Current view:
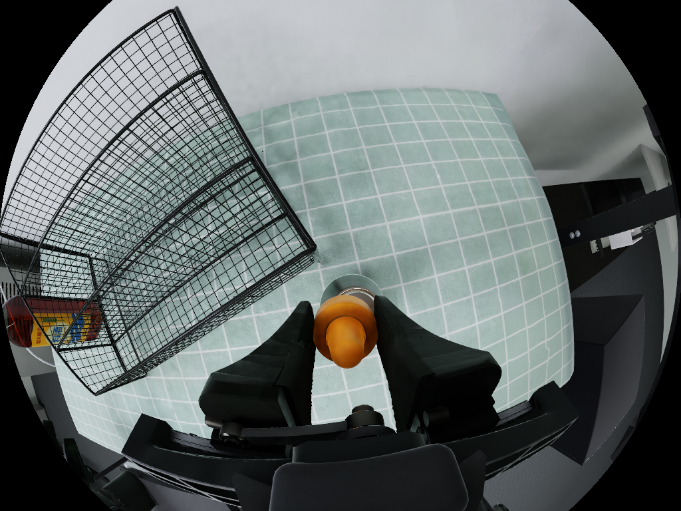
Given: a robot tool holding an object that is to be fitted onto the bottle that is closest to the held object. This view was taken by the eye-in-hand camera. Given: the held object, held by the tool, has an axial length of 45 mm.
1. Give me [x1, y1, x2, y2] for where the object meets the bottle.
[270, 260, 400, 390]
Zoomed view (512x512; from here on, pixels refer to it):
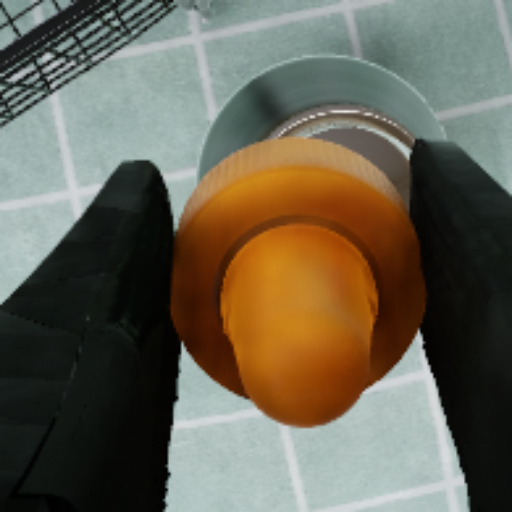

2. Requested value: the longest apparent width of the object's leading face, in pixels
238

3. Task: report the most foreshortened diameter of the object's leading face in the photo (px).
225

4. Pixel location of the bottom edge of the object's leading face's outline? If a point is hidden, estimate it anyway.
(294, 362)

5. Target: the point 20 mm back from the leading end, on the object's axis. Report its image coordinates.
(298, 300)

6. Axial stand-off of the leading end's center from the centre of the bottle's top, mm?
Can't tell exactly from nearly end-on: probably 14 to 29 mm. A look from the side would help.

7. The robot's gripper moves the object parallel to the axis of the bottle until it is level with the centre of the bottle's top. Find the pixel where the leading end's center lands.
(292, 232)

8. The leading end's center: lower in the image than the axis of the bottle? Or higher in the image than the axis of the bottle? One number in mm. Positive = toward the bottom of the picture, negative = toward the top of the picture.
4.2

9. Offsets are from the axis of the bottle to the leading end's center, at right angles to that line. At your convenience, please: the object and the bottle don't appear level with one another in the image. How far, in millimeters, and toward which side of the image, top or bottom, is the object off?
Toward the bottom, 4.2 mm

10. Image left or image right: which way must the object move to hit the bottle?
Image right

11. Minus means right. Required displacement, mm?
-8.0 mm

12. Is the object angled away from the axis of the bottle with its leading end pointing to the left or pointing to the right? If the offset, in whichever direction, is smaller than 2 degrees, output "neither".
neither

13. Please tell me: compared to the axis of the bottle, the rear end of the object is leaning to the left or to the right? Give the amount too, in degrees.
0 degrees

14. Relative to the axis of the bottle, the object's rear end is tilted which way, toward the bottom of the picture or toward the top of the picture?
down

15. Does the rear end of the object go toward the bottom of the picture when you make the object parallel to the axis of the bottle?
no
